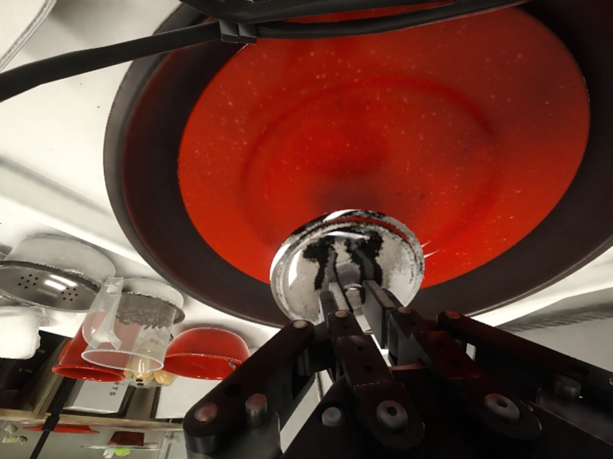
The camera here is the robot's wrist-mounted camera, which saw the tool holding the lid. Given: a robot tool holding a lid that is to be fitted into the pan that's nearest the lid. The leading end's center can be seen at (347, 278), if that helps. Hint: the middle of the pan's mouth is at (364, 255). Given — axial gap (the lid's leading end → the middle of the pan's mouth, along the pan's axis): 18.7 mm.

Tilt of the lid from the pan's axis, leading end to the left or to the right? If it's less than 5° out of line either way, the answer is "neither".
left

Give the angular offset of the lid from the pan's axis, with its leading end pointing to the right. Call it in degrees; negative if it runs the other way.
-9

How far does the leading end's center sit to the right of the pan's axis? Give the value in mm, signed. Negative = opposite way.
-12.5

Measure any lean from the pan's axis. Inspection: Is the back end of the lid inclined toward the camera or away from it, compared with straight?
The back end is inclined 21° toward the camera.

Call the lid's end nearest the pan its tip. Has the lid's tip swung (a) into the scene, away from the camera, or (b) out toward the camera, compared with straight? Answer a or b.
a
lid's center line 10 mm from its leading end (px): (350, 289)
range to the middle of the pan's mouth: 19.2 cm
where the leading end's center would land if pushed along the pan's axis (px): (345, 254)
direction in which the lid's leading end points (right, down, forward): [-0.06, -0.47, 0.88]

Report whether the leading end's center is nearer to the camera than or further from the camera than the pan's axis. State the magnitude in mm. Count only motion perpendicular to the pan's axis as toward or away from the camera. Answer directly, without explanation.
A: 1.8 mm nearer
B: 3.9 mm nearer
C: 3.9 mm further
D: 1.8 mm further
B

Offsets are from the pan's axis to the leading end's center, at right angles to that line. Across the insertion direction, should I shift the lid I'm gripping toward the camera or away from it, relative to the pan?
I should shift it away from the camera.
